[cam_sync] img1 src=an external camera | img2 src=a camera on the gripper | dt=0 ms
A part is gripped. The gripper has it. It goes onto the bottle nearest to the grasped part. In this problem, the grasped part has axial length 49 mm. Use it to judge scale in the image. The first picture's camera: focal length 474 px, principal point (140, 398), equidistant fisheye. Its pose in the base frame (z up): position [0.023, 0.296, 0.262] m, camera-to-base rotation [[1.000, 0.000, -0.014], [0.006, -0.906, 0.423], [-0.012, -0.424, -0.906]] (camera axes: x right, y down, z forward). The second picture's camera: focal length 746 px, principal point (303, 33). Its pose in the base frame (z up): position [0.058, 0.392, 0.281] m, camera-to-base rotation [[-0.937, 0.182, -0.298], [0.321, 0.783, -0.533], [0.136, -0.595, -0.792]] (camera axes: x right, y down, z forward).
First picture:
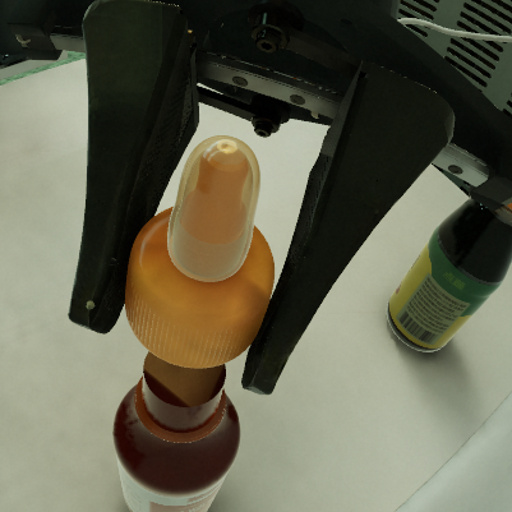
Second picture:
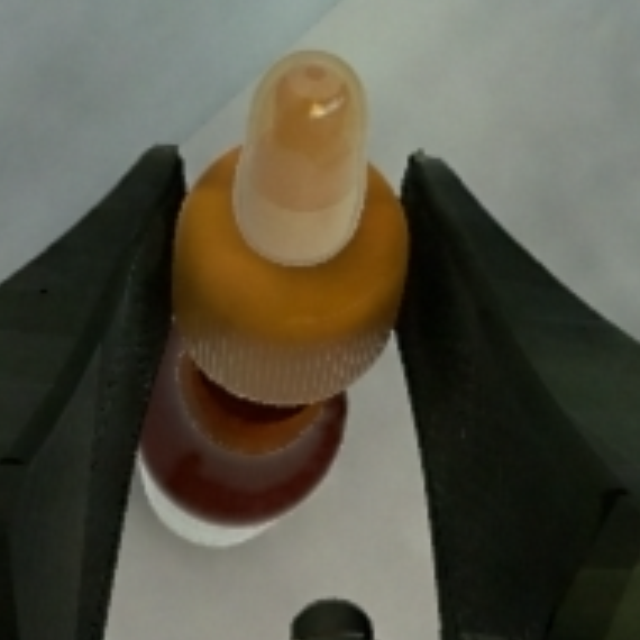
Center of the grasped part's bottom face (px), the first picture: (194, 303)
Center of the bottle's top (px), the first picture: (185, 369)
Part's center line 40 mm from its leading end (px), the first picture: (219, 194)
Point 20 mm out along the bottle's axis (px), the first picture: (190, 332)
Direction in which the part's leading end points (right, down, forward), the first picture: [0.00, 0.27, 0.96]
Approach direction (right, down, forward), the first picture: [0.01, 0.42, 0.91]
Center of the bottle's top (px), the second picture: (264, 347)
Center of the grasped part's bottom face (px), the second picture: (285, 289)
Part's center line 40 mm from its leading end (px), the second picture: (304, 114)
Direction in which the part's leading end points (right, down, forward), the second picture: [-0.07, 0.71, 0.70]
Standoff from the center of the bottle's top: 32 mm
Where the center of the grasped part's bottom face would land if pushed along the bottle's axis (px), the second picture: (264, 347)
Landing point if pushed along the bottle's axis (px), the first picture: (184, 369)

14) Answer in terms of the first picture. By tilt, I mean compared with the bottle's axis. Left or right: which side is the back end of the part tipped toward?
Right

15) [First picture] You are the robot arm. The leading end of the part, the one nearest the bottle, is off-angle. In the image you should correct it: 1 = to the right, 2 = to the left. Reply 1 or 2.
1

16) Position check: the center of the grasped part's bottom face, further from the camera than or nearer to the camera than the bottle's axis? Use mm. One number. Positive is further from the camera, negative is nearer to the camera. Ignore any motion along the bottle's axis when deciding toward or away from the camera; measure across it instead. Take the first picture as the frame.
0

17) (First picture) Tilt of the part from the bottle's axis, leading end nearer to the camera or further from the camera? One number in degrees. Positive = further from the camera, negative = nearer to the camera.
9
